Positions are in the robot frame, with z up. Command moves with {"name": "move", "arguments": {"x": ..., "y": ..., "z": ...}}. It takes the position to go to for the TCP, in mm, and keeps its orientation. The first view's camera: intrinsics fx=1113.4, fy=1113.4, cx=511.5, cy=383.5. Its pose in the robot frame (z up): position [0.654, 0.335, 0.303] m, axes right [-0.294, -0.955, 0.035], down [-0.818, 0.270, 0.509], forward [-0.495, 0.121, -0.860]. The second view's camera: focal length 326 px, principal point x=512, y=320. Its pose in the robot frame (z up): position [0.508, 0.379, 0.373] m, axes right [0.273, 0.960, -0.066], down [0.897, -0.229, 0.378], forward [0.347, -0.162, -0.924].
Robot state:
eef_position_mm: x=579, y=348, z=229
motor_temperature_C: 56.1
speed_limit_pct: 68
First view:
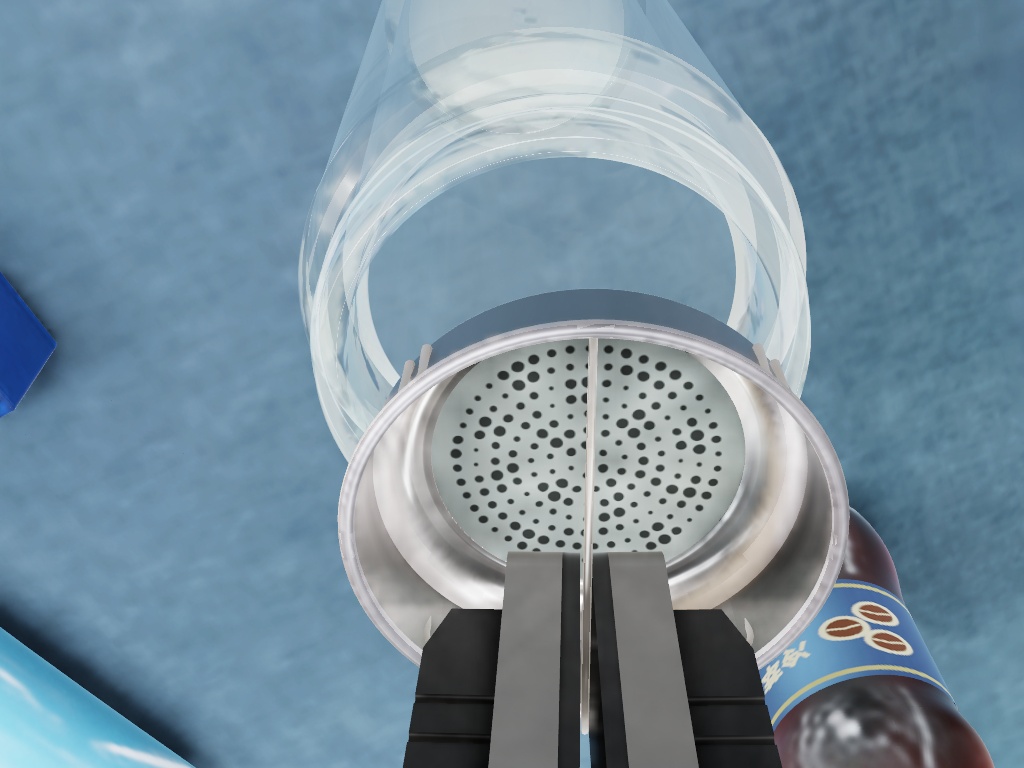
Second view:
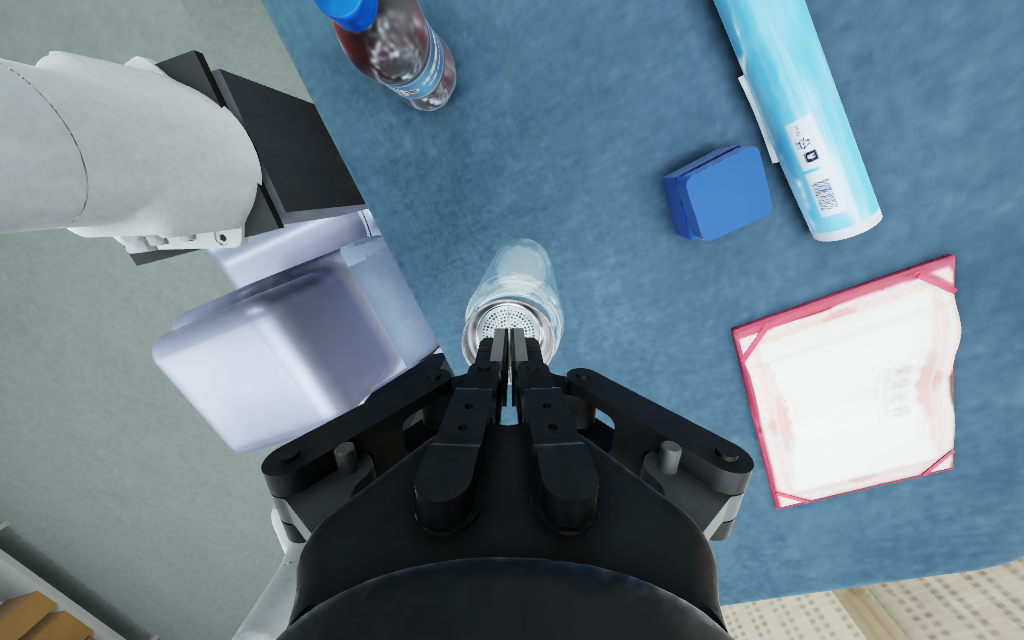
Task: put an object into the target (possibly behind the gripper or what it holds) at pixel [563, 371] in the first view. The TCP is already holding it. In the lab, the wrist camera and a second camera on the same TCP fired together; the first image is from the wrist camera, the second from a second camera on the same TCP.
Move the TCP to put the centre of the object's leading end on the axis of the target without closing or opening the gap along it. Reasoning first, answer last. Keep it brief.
Now at x=579, y=348, z=229
Move by x=6, y=0, z=0
x: 579 + 6 = 585
y: 348 + 0 = 348
z: 229 + 0 = 229
Final answer: {"name": "move", "arguments": {"x": 585, "y": 348, "z": 229}}
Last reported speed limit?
68%
